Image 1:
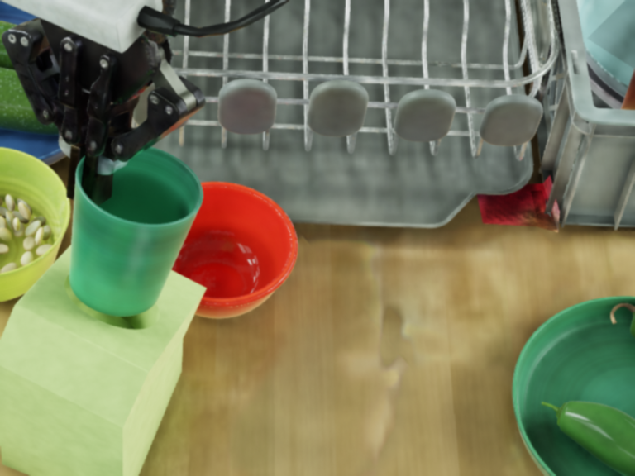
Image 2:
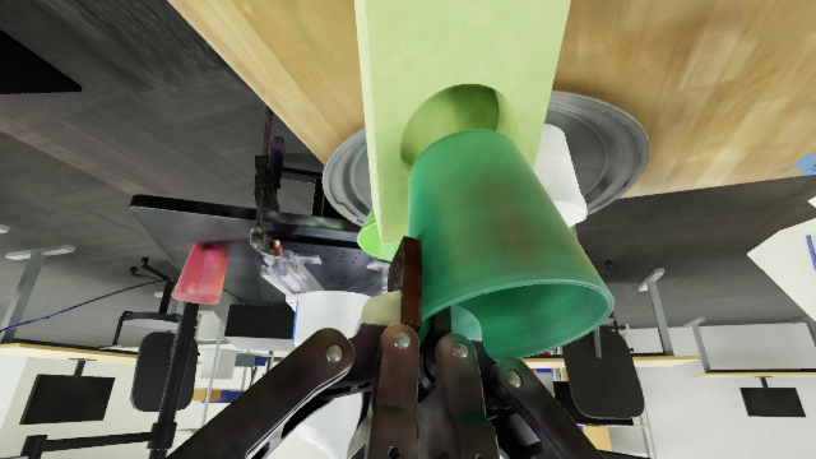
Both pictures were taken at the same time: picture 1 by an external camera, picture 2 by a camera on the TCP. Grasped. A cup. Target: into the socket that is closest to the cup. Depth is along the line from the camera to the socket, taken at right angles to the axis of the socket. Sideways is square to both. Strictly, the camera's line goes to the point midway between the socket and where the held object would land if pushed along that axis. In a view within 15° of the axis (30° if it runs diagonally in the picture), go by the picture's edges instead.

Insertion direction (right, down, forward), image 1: [-0.41, 0.82, 0.40]
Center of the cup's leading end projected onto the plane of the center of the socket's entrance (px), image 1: (106, 302)
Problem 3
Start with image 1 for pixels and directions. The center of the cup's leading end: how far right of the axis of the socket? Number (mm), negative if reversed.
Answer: -2.1
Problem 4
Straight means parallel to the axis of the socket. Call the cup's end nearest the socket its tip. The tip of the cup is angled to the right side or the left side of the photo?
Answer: It is angled to the right side.
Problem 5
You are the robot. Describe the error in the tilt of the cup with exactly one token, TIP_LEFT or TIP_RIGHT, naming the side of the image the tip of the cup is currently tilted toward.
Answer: TIP_RIGHT
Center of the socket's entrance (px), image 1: (112, 298)
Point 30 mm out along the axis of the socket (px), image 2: (480, 176)
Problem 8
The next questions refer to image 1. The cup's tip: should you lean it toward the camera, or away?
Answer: toward
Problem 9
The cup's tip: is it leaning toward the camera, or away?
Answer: away
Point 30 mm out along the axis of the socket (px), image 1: (129, 259)
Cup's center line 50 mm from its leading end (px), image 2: (487, 256)
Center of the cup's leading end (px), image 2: (464, 172)
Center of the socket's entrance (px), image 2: (460, 146)
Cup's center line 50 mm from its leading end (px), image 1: (129, 225)
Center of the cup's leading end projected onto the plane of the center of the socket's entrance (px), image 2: (457, 160)
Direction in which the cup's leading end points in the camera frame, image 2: [-0.11, -0.80, 0.59]
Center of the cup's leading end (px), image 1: (114, 286)
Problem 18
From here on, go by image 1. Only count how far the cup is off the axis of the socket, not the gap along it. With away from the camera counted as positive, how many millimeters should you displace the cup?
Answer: 7.7 mm
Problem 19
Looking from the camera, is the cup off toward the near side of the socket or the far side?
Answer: Near side
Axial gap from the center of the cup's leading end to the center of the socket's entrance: 12.6 mm
